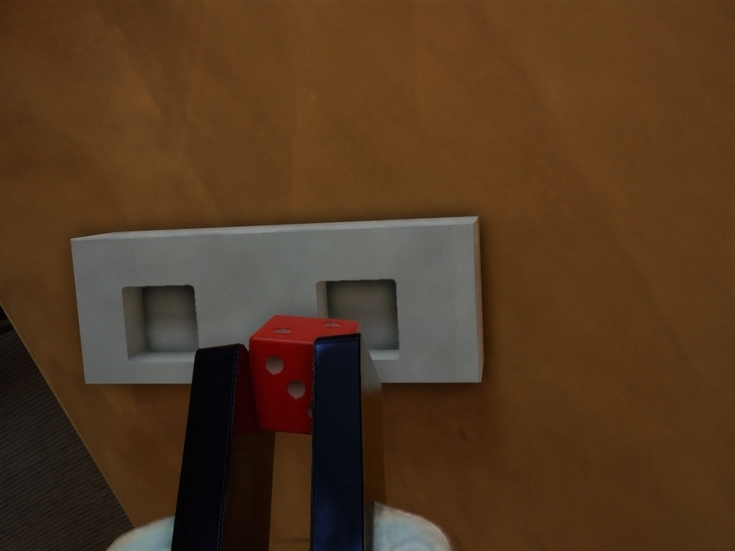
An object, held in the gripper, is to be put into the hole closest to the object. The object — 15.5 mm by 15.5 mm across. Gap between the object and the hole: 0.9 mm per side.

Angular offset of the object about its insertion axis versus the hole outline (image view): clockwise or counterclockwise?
clockwise
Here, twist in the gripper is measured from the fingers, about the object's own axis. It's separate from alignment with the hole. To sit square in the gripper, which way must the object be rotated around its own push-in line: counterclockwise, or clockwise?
It must be rotated counterclockwise, by 9.6 degrees.
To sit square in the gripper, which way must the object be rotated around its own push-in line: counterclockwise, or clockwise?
It must be rotated counterclockwise, by 9.6 degrees.
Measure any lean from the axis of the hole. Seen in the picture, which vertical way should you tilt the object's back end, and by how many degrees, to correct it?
Up, 2.5°
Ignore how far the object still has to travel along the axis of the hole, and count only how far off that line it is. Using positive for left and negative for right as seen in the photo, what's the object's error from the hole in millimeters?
+1.9 mm
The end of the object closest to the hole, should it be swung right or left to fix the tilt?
It should be swung right.
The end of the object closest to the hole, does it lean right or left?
It leans left.
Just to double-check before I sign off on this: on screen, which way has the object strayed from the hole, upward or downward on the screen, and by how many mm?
Downward, 1.5 mm
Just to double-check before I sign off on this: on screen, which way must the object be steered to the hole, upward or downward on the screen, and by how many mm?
Upward, 1.5 mm
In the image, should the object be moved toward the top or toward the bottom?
Top
